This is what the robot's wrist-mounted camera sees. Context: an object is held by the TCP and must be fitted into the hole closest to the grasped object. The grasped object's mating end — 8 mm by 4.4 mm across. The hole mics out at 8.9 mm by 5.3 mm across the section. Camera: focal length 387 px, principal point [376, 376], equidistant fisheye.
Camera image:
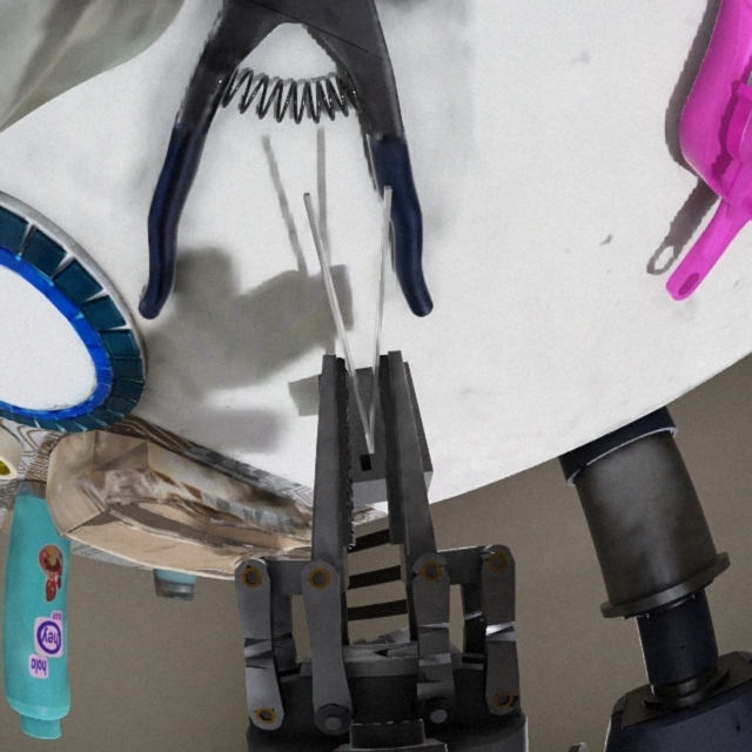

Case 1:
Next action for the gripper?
Roll the object 4 degrees counterclockwise, as seen from its back end. Move the object 4 mm left and 6 mm to the near side. Then slide it straight in.
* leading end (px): [371, 447]
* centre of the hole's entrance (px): [365, 462]
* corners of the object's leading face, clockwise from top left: [368, 442], [373, 441], [374, 453], [369, 454]
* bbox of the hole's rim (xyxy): [358, 453, 371, 471]
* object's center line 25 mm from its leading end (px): [368, 424]
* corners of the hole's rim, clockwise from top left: [358, 455], [369, 453], [371, 469], [361, 471]
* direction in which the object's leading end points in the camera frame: [0.03, 0.58, 0.81]
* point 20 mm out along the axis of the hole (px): [362, 446]
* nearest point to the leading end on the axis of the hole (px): [364, 460]
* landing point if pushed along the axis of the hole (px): [371, 450]
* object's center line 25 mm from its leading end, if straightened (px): [368, 424]
